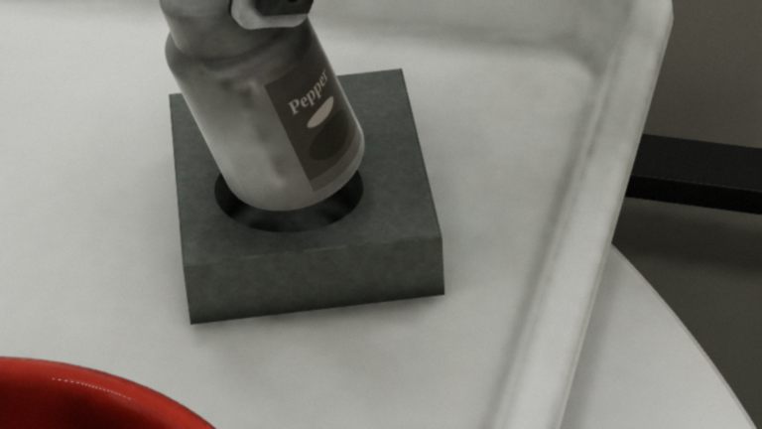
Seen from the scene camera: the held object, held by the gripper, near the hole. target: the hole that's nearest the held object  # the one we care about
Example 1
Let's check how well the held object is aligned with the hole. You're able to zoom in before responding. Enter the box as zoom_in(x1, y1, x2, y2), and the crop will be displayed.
zoom_in(100, 0, 460, 360)
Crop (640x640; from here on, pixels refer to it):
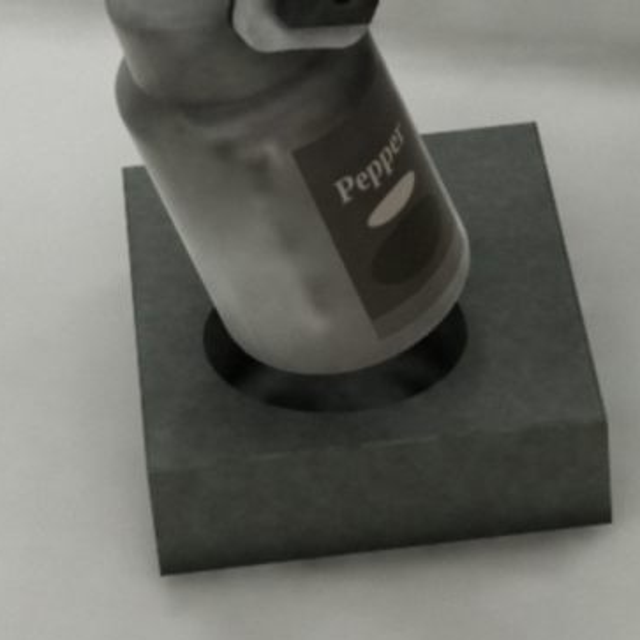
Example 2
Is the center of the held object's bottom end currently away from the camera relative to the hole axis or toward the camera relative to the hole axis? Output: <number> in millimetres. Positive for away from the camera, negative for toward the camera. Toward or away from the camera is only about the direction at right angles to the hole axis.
1.7
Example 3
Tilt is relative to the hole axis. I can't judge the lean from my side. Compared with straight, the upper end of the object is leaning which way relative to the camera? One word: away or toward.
toward
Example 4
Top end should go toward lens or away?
away
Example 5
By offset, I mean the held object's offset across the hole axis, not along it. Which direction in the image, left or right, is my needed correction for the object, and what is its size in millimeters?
Left, 2.8 mm
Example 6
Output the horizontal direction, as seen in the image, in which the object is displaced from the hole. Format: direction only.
right
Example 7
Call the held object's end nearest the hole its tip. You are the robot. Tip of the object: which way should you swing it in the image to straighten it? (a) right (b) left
b
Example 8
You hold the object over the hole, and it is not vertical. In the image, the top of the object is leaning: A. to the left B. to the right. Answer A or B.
A
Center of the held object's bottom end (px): [348, 285]
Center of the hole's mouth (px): [335, 333]
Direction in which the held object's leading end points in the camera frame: [0.29, 0.68, 0.68]
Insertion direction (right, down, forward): [0.05, 0.80, 0.59]
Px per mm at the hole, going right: 6.1
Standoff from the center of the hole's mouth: 7.9 mm
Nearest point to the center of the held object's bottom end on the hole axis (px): [331, 293]
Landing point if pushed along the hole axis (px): [352, 325]
